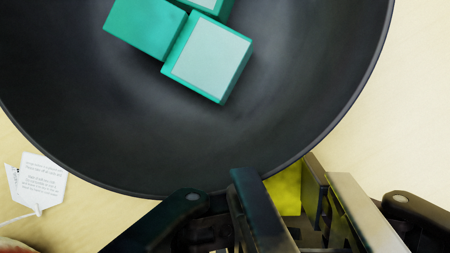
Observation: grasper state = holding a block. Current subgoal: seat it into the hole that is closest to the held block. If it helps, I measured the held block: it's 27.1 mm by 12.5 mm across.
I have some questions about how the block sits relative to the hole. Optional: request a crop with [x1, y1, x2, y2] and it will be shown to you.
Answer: [200, 133, 320, 253]
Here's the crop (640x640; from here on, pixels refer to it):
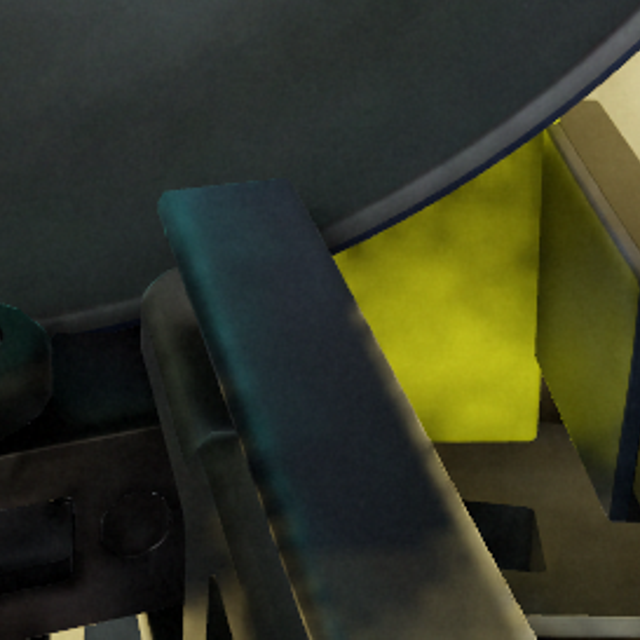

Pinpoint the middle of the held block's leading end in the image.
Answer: (379, 421)

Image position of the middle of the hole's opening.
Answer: (374, 521)

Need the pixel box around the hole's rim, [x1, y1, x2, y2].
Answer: [202, 474, 547, 574]

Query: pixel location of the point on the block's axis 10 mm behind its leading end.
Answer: (385, 318)

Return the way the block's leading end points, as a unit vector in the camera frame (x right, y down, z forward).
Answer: [-0.05, 0.99, 0.10]

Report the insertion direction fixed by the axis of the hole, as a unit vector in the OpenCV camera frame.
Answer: [-0.05, 1.00, 0.08]

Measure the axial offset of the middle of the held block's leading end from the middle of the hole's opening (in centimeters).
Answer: 0.74

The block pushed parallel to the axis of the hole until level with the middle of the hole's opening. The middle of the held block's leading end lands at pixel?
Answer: (374, 497)

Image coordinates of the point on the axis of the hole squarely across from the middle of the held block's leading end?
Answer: (379, 442)

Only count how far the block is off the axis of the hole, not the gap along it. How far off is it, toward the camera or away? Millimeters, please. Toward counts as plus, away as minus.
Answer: -6.0 mm

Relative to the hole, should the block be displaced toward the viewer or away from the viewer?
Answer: Toward the viewer

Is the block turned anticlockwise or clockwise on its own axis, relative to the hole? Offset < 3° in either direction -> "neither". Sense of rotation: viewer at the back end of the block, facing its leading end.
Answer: Anticlockwise

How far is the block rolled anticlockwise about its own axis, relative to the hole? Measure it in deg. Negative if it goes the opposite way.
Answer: 17

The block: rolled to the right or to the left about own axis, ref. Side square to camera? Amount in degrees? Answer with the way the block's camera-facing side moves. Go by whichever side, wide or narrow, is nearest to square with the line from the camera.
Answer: 18° right

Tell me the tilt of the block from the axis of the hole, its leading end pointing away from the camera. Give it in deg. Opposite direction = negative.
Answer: 1

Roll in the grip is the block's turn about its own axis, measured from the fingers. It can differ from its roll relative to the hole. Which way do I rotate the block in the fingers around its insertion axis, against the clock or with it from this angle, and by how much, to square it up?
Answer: With the clock, 7°

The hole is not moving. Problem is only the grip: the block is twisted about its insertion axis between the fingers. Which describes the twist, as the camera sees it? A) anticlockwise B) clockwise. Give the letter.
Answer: A

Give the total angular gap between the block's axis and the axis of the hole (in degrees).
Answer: 1
